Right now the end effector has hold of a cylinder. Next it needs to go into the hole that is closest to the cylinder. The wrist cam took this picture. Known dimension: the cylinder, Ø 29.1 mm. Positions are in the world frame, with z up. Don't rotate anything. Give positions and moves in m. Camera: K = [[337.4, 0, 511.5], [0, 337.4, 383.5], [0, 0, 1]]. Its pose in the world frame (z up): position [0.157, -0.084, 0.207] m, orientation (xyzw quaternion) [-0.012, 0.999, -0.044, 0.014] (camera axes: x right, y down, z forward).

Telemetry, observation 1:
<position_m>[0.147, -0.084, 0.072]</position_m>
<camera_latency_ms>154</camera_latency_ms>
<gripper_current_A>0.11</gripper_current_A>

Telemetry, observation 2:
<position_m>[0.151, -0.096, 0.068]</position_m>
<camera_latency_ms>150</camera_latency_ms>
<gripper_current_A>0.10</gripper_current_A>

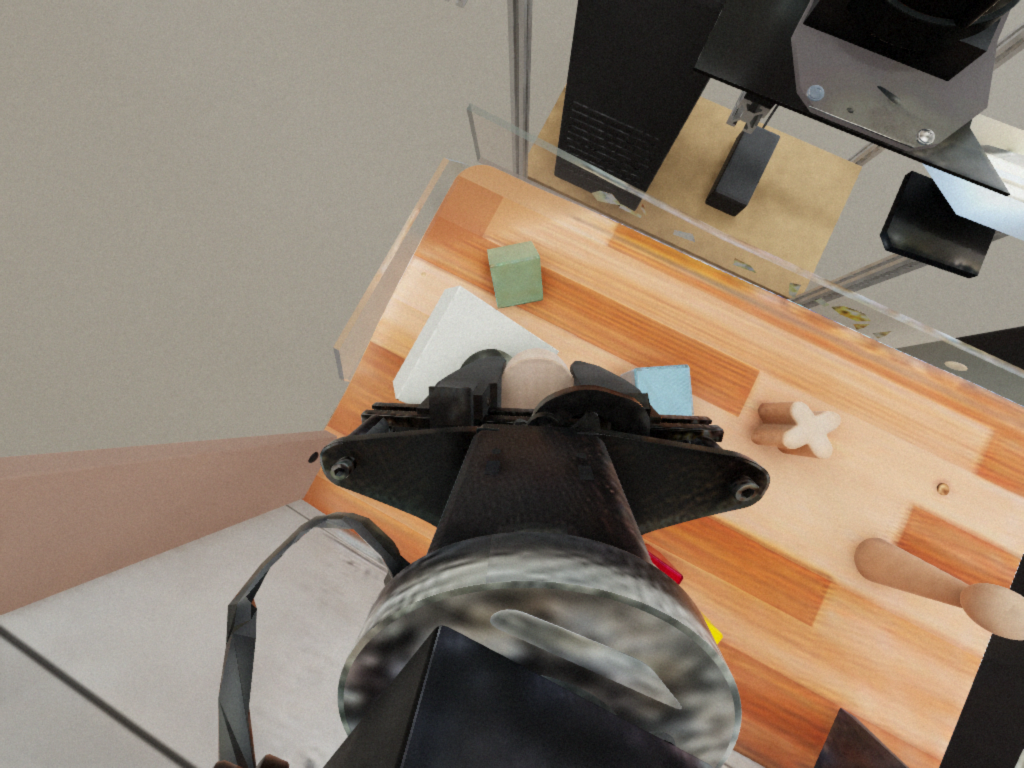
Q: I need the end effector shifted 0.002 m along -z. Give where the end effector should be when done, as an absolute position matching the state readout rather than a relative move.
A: [0.151, -0.096, 0.066]

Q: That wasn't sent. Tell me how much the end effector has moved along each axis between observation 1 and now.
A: [0.004, -0.012, -0.004]

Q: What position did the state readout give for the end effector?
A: [0.151, -0.096, 0.068]

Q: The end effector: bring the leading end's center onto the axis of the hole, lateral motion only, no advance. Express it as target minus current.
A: [0.016, 0.003, 0.006]
